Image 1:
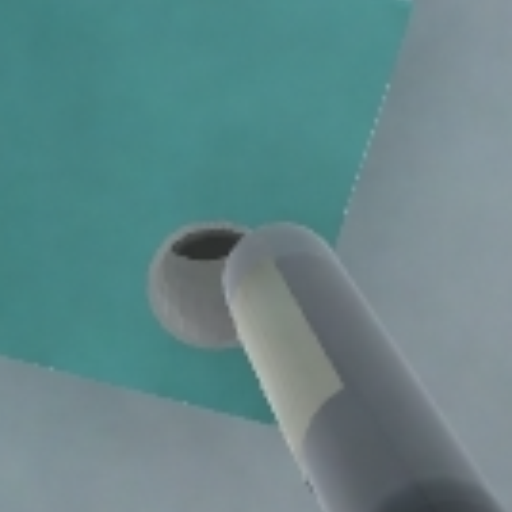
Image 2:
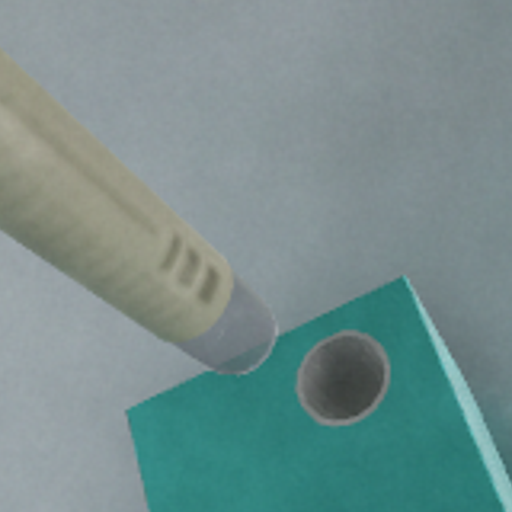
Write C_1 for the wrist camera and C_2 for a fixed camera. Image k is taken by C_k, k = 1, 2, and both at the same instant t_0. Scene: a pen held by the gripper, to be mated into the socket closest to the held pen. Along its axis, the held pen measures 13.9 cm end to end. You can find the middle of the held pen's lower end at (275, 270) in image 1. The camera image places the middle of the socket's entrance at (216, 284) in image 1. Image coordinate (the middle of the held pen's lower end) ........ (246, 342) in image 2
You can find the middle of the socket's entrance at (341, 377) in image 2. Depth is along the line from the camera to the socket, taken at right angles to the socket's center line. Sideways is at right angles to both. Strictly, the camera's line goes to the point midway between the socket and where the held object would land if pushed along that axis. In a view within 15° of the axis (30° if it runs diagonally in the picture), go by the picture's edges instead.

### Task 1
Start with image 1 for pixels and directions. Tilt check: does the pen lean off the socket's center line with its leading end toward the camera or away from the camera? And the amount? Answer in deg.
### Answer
Away, 1 degree

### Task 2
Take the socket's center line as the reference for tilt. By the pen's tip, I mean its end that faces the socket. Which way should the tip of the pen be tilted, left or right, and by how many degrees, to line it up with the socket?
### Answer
Right, 5 degrees

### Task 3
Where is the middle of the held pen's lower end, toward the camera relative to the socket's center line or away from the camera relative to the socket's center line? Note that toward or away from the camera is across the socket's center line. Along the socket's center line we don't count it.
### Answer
Toward

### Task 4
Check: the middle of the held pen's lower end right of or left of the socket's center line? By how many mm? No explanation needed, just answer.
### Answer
Right, 5.3 mm

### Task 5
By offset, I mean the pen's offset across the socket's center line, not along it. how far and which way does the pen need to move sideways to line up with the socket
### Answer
5.3 mm left
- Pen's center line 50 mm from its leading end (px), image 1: (397, 486)
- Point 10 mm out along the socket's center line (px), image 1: (222, 321)
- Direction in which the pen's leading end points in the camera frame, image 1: [-0.15, -0.33, 0.93]
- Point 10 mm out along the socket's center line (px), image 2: (310, 345)
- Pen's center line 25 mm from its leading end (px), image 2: (86, 213)
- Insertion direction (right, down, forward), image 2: [0.29, 0.30, 0.91]
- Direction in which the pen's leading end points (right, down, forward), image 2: [0.36, 0.33, 0.87]
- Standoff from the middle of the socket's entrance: 11.9 mm
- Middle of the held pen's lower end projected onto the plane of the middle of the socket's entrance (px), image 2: (289, 379)
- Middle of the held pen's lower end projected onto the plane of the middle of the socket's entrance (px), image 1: (265, 228)
